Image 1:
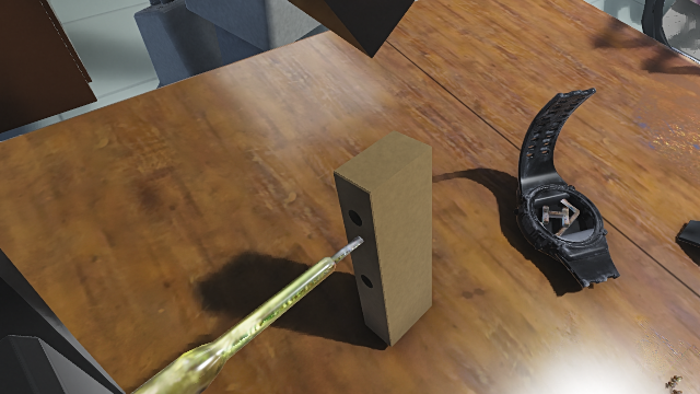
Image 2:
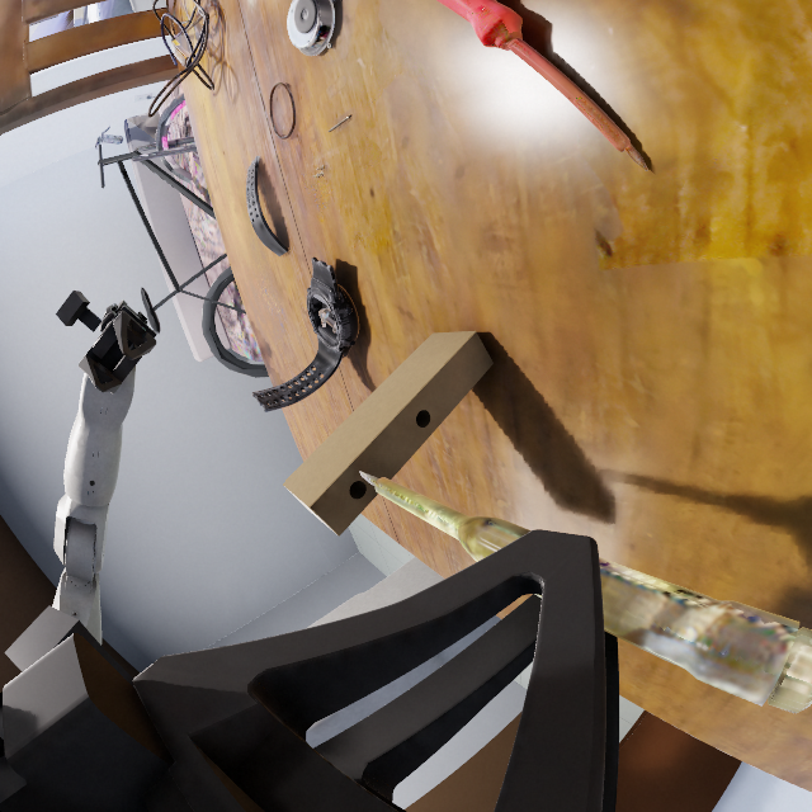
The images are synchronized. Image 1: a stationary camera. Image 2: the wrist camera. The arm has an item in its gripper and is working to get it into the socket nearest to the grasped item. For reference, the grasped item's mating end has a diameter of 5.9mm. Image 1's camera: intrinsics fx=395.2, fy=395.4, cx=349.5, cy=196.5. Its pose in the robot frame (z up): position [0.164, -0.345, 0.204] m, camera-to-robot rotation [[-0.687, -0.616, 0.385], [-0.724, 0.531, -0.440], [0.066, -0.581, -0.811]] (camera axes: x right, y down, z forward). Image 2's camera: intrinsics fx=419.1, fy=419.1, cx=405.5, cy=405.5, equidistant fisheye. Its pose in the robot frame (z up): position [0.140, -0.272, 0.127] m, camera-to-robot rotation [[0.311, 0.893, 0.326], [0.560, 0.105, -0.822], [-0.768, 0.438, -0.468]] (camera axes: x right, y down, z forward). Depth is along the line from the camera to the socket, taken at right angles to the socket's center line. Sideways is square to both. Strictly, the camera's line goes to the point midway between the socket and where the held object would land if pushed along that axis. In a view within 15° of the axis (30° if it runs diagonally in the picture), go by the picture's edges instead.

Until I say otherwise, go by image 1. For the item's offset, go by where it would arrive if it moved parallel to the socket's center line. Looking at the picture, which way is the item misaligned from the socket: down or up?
Down
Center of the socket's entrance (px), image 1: (355, 217)
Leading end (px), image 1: (361, 238)
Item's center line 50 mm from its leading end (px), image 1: (243, 332)
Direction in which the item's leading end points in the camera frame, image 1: [0.73, -0.52, 0.45]
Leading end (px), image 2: (361, 474)
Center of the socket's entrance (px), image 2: (358, 490)
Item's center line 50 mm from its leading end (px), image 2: (447, 519)
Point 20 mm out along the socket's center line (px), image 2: (385, 506)
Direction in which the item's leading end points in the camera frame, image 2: [-0.55, -0.11, 0.83]
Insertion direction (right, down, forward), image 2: [-0.56, -0.10, 0.82]
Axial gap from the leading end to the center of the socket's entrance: 3 mm
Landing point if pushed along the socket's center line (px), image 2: (357, 471)
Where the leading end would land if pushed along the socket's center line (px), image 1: (367, 233)
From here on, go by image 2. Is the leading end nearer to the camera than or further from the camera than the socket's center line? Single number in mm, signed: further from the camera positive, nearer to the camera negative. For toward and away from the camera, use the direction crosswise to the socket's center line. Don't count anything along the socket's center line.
-4
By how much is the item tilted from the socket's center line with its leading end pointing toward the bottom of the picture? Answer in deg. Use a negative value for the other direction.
-1
